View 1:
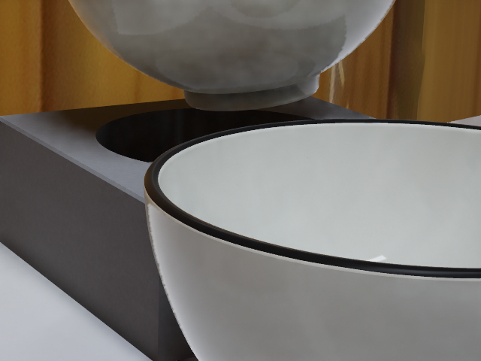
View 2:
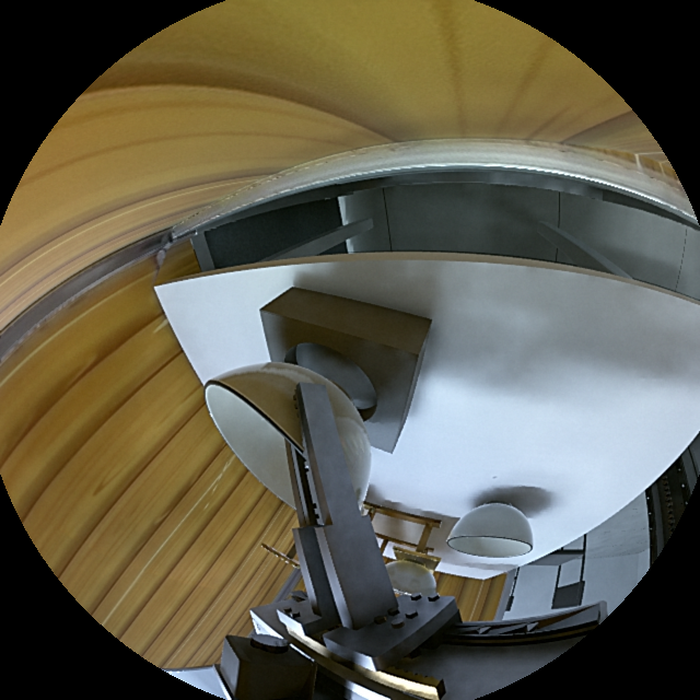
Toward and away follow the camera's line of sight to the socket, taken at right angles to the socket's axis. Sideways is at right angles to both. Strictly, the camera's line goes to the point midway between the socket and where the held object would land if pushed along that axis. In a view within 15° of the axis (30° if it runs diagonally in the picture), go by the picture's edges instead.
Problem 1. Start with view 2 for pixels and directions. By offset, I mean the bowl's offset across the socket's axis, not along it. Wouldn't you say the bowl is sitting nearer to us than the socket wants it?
Yes
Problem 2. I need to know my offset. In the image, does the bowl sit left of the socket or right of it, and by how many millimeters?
Right of it, 8.3 mm
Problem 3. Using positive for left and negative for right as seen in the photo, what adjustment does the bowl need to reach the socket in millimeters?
+8.3 mm
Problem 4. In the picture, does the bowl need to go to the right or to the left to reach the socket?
It needs to go to the left.
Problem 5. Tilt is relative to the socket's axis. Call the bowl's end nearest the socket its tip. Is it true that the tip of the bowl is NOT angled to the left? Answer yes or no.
yes
